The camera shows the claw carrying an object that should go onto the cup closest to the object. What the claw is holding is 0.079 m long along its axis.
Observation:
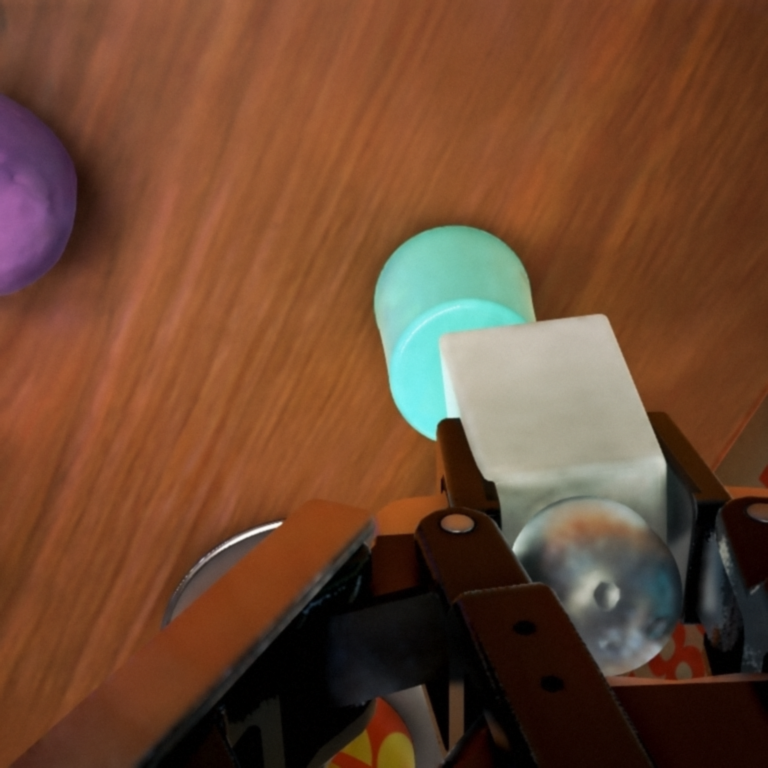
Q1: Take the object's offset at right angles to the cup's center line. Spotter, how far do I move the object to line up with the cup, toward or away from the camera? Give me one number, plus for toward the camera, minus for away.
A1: -1.5 mm

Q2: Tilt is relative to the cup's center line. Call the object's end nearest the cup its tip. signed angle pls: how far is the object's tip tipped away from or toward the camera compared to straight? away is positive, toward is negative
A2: -3.7°

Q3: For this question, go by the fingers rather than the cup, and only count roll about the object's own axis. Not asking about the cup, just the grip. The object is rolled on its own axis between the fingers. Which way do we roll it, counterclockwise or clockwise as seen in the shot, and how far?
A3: Clockwise, 6.0°

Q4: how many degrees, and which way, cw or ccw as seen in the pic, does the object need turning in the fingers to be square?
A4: 6.0° cw

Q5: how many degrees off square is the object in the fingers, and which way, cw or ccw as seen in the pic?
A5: 6.0° ccw

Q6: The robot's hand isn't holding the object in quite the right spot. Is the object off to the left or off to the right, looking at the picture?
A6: It's off to the right.

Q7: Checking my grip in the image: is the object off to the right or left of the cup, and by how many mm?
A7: Right, 11.5 mm
